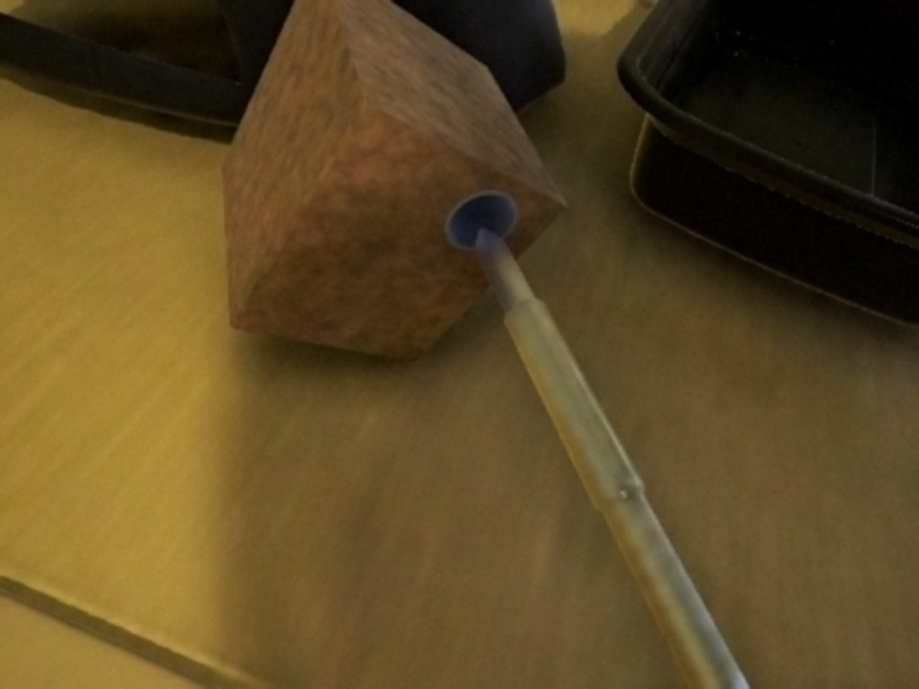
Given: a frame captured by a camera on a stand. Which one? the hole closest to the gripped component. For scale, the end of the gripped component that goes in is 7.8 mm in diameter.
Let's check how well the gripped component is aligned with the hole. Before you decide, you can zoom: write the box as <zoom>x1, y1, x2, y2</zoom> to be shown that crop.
<zoom>400, 160, 610, 370</zoom>
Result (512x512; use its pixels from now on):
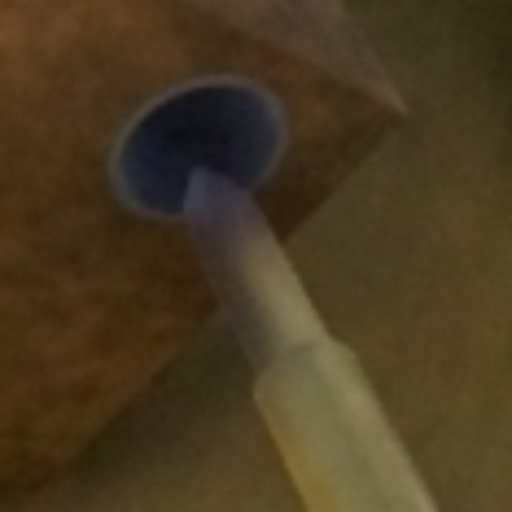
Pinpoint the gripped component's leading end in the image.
(196, 171)
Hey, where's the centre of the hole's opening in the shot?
(199, 152)
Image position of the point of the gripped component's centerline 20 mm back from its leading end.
(293, 355)
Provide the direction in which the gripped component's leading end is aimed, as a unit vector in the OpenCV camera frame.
[-0.34, -0.79, 0.51]
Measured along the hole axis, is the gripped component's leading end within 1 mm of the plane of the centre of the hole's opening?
Yes
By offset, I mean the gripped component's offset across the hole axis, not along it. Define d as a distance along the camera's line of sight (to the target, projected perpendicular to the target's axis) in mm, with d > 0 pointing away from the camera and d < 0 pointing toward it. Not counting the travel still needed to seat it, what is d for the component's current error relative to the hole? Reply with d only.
2
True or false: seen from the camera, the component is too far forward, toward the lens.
False
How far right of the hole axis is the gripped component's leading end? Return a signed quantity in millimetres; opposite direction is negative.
-1
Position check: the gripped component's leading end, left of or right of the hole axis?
Left
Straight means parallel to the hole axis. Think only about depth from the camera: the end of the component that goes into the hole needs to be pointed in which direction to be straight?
Away from the camera
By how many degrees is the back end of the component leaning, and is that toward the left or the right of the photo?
3°, toward the right.
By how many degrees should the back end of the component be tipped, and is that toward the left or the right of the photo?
3°, toward the left.
